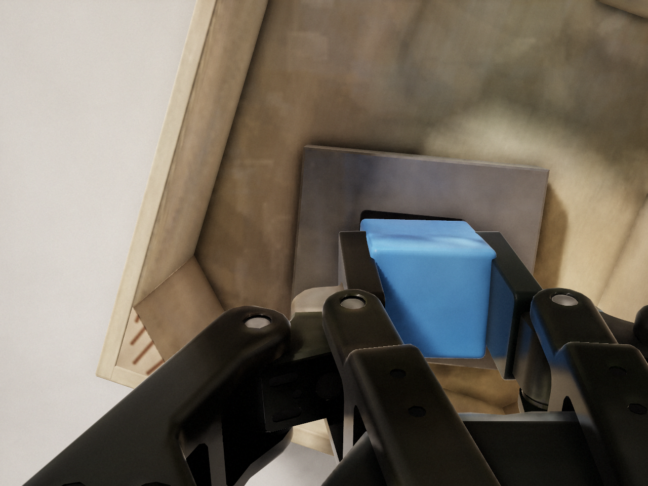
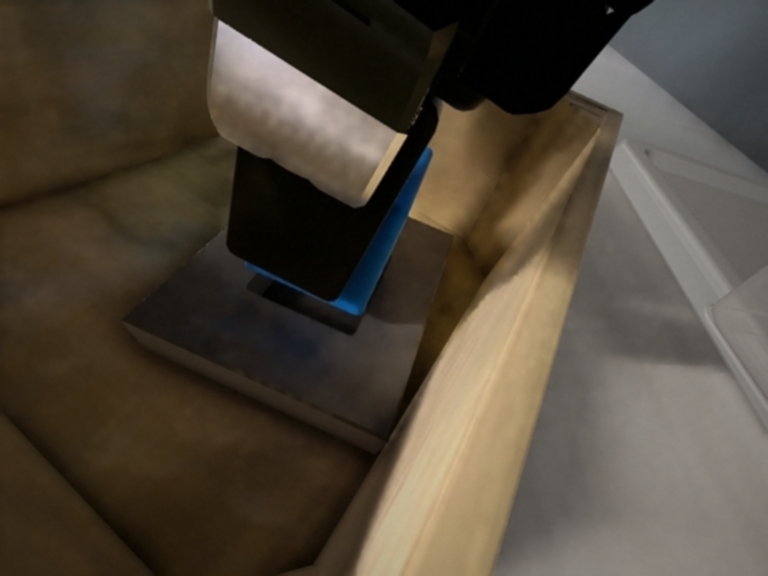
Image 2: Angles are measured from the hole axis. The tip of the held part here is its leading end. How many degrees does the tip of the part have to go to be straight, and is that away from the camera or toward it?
3.8°, away from the camera
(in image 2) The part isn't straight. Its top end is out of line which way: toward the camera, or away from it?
away
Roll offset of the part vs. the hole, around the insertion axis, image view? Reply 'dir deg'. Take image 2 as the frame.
ccw 3.0
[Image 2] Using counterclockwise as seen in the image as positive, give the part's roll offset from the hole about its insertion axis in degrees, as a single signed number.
3.0
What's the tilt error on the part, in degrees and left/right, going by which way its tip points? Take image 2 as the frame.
6.1° left
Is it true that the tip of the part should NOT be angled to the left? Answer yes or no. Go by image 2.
yes
